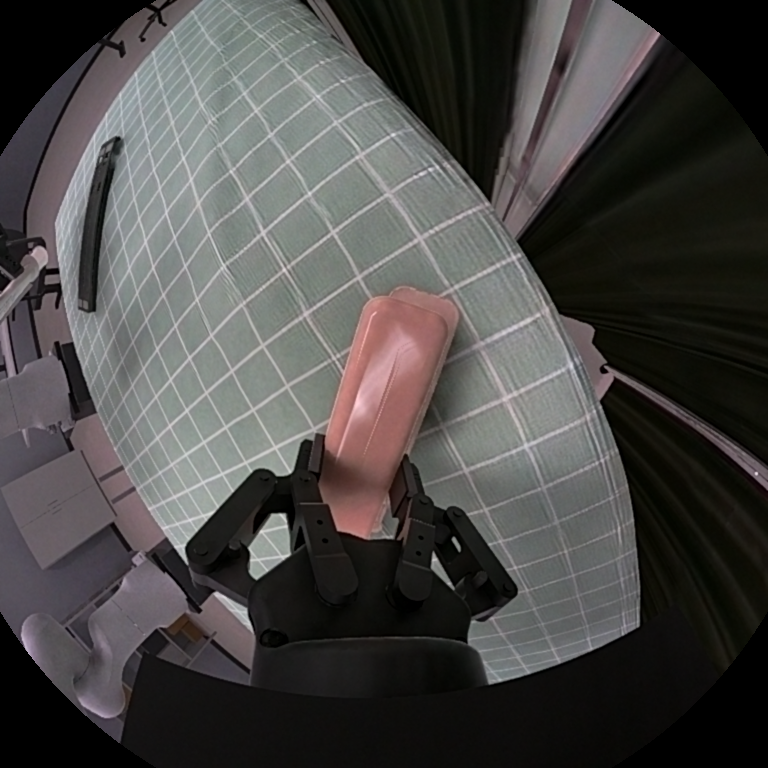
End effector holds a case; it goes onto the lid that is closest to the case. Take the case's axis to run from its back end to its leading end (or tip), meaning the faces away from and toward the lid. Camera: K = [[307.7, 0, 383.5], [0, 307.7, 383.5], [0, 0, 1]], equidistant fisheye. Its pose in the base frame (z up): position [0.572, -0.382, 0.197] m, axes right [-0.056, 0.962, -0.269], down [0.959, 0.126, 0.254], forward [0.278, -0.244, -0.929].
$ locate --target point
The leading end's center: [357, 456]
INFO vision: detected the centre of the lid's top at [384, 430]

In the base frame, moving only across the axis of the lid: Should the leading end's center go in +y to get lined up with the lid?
Yes
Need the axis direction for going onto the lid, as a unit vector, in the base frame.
[0.00, 0.00, -1.00]
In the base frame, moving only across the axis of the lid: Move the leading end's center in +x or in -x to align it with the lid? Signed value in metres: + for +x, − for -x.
-0.0043
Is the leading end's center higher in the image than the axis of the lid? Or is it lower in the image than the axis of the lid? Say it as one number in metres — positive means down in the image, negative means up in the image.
0.0038
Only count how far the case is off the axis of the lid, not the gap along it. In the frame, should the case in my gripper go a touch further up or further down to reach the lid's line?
up
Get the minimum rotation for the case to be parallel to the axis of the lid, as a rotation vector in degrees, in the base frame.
[22, -2, 0]
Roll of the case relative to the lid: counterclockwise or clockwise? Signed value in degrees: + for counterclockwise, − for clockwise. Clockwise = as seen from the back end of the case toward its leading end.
-1
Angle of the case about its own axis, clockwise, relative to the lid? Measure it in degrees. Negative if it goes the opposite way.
1
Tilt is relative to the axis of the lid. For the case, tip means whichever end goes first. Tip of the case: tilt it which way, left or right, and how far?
22° to the right
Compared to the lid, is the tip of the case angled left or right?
Left.
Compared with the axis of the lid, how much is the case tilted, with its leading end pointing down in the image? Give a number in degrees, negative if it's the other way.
-3
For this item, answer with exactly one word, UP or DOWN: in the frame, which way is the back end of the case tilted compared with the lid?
DOWN
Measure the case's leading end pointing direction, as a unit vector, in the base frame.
[-0.03, -0.38, -0.92]
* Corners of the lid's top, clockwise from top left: [392, 281], [467, 305], [378, 534], [327, 511]
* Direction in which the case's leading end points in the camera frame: [-0.12, -0.31, 0.94]
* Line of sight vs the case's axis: 32 degrees
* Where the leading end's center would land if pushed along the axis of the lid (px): [373, 433]
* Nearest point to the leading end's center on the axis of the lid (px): [369, 452]
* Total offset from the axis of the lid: 0.0089 m
